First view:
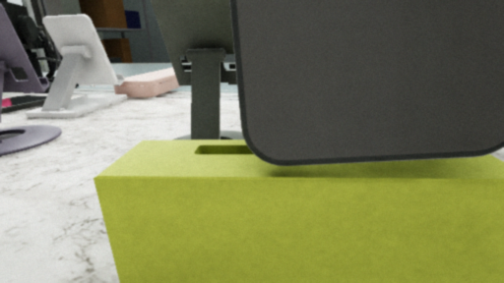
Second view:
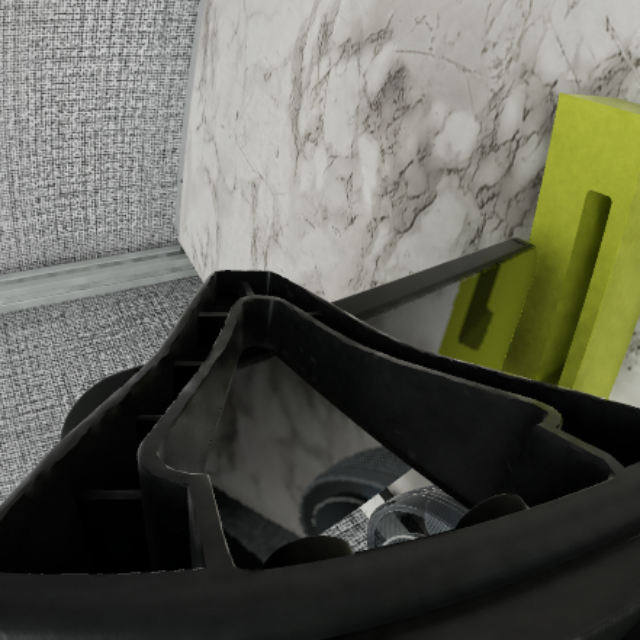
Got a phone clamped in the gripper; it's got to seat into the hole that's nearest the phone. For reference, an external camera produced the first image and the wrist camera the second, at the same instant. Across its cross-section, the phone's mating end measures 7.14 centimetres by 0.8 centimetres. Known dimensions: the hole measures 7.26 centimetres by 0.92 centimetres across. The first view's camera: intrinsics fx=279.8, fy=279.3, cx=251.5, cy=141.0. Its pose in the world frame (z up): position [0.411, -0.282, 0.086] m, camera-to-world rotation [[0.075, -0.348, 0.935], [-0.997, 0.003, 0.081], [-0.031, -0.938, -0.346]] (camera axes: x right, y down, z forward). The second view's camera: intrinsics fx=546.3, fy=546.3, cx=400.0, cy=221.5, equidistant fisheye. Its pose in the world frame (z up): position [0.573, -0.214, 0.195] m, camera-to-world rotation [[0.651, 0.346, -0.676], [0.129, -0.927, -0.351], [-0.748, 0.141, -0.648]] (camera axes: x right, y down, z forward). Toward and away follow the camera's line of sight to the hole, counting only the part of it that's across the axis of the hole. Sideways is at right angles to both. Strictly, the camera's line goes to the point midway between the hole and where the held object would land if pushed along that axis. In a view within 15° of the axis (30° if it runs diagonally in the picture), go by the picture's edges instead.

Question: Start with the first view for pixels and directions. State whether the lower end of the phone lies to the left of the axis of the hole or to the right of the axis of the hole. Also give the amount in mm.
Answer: right, 22.7 mm

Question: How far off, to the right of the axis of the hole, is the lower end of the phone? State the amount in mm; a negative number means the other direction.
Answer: +22.7

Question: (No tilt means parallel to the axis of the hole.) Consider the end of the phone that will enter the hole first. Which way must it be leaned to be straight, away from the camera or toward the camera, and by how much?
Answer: Away from the camera, 9°

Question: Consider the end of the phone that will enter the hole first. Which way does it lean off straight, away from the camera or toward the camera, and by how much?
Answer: Toward the camera, 9°

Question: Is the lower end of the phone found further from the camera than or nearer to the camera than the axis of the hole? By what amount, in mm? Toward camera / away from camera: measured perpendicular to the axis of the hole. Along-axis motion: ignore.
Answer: nearer, 14.7 mm

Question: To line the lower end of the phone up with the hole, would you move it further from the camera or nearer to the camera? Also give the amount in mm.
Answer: further, 14.7 mm

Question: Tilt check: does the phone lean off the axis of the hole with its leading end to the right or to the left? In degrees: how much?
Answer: right, 6°

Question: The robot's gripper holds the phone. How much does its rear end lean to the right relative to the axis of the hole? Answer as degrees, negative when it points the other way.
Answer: -6
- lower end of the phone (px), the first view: [371, 160]
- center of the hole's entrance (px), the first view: [296, 149]
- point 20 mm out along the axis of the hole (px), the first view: [298, 93]
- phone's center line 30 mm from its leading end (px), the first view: [370, 48]
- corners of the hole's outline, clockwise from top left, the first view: [199, 145], [398, 144], [409, 154], [192, 154]
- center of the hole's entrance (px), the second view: [571, 299]
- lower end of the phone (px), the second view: [506, 328]
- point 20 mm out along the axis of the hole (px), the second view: [536, 316]
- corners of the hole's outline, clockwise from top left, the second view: [587, 188], [613, 198], [554, 395], [533, 382]
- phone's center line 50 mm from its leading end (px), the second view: [422, 380]
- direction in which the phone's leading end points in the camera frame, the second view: [0.61, -0.14, 0.78]
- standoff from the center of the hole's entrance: 4.5 mm
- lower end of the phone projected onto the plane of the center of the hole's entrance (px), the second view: [513, 324]
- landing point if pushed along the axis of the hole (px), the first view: [370, 174]
